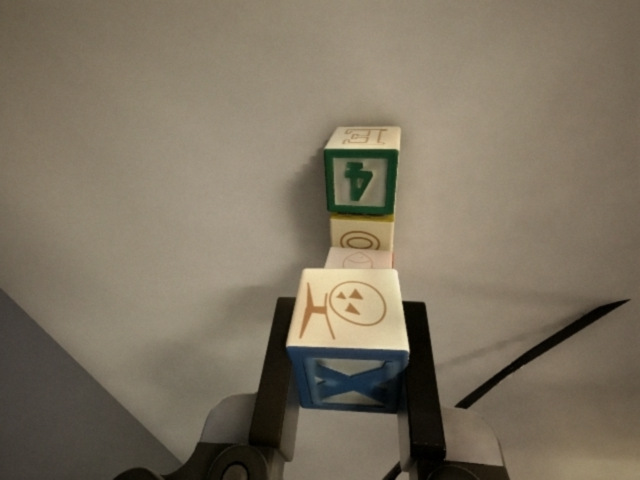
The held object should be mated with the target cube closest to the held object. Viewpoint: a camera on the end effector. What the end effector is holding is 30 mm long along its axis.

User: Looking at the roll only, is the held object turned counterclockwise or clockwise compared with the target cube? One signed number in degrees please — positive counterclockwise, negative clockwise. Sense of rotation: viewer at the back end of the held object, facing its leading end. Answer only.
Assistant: 1
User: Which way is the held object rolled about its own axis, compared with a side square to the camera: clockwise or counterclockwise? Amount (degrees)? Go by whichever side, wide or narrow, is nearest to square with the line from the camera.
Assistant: 4 degrees counterclockwise
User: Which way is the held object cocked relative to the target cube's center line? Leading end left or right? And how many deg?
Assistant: 6 degrees left
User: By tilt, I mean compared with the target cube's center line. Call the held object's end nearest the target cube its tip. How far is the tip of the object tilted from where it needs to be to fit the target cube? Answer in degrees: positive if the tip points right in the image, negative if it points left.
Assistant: -6°
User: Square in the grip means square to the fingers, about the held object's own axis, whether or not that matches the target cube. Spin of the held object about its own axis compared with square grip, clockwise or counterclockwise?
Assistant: counterclockwise
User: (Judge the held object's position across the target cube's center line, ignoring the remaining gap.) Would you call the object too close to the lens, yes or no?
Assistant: Yes
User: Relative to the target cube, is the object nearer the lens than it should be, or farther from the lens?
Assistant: Nearer
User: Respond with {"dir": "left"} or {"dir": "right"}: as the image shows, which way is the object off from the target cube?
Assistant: {"dir": "right"}
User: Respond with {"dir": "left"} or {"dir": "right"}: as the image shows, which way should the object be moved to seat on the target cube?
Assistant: {"dir": "left"}
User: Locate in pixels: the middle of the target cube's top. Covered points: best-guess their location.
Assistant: (360, 234)
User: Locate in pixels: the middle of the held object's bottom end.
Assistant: (350, 300)
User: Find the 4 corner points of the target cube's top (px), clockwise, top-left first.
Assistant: (328, 218), (394, 221), (392, 249), (330, 245)
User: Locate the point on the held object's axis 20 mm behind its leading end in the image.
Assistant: (348, 350)
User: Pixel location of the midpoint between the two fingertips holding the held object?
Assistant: (349, 315)
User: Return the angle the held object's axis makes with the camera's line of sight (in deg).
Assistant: 46
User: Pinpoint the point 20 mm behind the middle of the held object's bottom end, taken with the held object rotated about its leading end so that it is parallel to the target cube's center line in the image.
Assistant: (341, 350)
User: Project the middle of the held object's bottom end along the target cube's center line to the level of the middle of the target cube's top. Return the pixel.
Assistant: (364, 225)
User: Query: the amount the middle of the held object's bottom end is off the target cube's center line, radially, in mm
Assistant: 4.9
